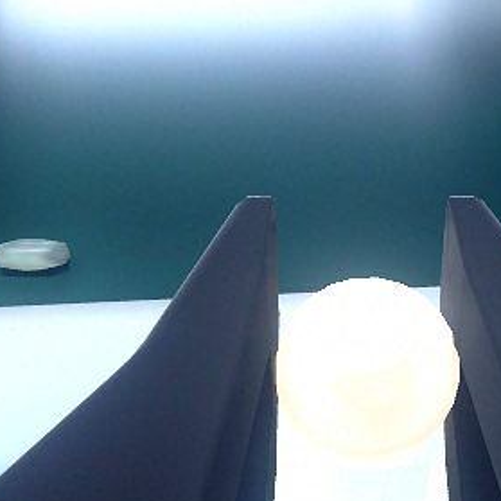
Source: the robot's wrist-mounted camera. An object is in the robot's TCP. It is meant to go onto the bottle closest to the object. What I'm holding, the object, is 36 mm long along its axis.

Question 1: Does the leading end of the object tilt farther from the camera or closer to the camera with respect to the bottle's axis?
farther
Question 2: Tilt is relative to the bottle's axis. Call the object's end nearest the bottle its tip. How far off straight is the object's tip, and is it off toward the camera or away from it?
31°, away from the camera
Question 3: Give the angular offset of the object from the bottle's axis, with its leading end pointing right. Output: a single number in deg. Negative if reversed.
-1
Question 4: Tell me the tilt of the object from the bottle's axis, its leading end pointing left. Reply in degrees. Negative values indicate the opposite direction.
1
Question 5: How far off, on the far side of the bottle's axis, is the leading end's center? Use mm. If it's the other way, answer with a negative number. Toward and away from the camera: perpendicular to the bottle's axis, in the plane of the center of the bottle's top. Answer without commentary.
0
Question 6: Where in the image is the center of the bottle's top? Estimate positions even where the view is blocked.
(389, 417)
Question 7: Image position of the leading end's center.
(361, 386)
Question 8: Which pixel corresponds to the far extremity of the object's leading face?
(365, 302)
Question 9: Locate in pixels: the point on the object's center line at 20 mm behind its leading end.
(362, 362)
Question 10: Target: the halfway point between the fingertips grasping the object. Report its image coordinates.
(360, 246)
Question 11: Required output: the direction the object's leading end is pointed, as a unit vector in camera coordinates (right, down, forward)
[0.00, 0.16, 0.99]
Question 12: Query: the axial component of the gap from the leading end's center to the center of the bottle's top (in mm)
6
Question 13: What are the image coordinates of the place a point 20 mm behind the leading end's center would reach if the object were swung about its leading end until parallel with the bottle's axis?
(364, 252)
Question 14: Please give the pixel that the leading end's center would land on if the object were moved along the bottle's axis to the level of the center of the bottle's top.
(360, 418)
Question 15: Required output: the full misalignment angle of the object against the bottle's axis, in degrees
31
